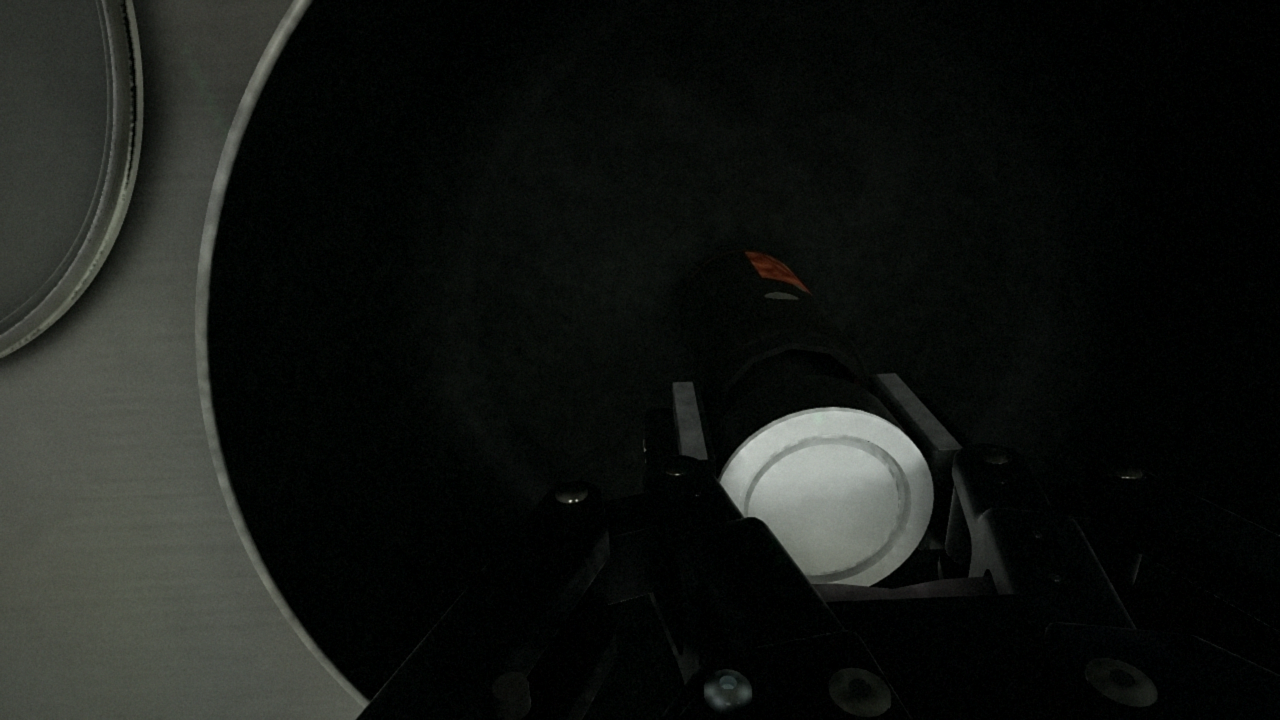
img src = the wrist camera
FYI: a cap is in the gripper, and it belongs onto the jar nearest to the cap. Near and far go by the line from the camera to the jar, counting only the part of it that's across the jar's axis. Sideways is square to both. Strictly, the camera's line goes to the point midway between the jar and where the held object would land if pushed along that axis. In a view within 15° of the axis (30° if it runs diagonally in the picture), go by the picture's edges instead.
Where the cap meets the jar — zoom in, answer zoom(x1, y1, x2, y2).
zoom(630, 310, 980, 660)
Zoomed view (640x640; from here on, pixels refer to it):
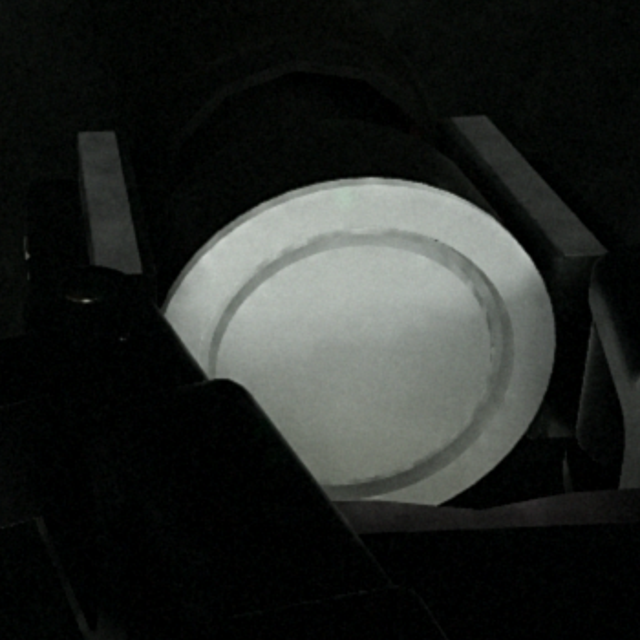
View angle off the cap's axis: 32.9°
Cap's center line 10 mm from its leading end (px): [336, 332]
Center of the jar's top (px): [299, 194]
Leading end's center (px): [314, 284]
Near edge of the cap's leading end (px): [243, 136]

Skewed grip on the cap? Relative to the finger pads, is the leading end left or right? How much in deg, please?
0.4° left
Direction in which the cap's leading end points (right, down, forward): [-0.02, -0.36, 0.93]
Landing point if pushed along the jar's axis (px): [287, 224]

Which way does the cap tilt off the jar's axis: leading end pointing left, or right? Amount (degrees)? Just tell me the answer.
0.2° left

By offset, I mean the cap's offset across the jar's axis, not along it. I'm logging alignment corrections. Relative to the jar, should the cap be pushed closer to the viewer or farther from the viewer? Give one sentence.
It should be pushed closer to the viewer.
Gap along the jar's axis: 15 mm
